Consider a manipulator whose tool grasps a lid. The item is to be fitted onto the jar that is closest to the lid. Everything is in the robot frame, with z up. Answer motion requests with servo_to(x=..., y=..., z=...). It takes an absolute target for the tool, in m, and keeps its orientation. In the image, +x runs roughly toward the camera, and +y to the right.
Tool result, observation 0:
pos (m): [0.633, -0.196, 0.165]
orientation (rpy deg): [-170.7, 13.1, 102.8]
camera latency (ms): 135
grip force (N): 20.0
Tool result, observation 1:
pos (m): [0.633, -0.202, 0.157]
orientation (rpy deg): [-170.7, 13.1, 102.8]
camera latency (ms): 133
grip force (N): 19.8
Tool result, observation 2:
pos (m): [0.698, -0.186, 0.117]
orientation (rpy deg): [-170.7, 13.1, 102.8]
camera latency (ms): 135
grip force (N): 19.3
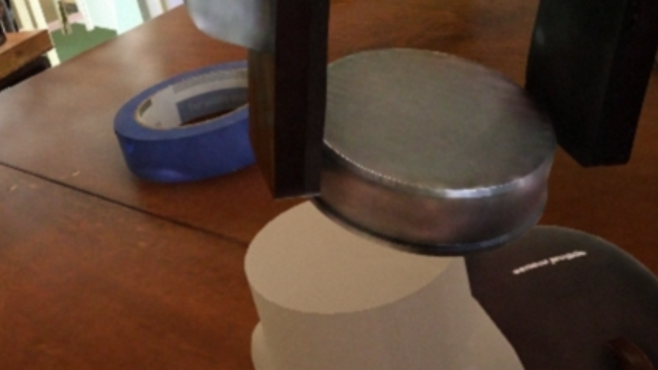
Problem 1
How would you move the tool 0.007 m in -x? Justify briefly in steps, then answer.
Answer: Now at [0.698, -0.186, 0.117]
Move by [-0.007, 0.000, 0.000]
x: 0.698 - 0.007 = 0.691
y: -0.186 + 0.000 = -0.186
z: 0.117 + 0.000 = 0.117
Answer: servo_to(x=0.691, y=-0.186, z=0.117)
